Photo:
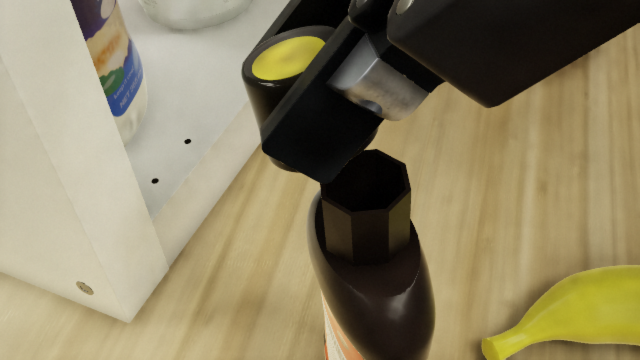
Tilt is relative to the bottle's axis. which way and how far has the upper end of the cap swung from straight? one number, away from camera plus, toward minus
+8°
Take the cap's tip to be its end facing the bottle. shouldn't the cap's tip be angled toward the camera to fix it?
no
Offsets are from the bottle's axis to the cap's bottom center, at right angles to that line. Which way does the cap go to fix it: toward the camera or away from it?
Toward the camera, 6.6 mm.
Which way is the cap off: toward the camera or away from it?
Away from the camera, 6.6 mm.
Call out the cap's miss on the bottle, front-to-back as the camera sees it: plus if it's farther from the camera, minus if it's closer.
+6.6 mm
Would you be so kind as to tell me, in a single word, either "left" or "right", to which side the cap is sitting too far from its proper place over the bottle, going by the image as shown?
left
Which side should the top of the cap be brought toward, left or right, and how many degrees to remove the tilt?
Right, 13°
